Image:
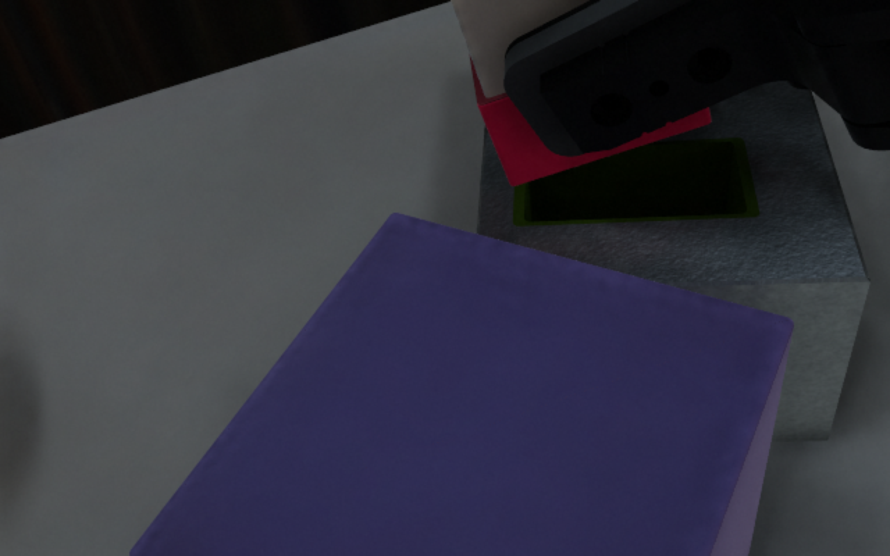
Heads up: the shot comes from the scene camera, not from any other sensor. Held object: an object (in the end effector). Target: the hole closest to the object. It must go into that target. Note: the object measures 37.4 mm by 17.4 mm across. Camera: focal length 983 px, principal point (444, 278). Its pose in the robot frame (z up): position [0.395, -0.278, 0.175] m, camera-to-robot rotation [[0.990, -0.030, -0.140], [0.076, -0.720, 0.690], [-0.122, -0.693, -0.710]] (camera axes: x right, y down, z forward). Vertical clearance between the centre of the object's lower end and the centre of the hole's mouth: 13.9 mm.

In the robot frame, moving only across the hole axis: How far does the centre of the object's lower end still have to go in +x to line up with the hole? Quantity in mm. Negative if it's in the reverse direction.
6

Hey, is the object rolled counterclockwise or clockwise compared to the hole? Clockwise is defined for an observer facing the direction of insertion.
Counterclockwise

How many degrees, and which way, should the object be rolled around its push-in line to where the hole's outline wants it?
8° clockwise.

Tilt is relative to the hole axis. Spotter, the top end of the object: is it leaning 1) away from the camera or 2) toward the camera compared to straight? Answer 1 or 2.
2

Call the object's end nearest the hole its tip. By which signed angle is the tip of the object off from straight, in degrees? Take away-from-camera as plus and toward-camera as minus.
+2°

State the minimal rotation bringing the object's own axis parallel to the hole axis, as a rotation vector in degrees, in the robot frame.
[-2, 13, 0]

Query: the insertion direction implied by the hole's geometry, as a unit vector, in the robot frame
[0.00, 0.00, -1.00]

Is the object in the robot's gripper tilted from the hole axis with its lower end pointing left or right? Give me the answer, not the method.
Right

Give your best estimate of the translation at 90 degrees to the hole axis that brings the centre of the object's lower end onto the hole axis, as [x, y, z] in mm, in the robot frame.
[5.7, 0.8, 0.0]

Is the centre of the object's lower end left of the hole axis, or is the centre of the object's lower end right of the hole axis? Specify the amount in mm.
Left, 6 mm

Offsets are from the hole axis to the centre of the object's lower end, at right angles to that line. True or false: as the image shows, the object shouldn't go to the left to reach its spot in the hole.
True

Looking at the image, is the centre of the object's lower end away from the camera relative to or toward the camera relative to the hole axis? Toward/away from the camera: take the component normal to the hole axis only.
Toward

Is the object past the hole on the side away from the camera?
No

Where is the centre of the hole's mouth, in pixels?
(631, 180)

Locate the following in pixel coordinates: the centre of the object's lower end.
(601, 127)

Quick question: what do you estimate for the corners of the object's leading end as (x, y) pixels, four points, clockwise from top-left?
(500, 131), (688, 68), (713, 123), (510, 188)

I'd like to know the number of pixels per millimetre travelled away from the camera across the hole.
3.3

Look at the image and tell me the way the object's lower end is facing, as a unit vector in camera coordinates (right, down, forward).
[0.34, 0.65, 0.68]

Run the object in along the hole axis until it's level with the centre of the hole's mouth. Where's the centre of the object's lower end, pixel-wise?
(601, 184)

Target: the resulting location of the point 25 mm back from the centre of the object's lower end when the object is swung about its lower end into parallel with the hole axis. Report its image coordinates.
(599, 7)

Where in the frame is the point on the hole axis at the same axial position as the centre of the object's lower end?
(632, 123)
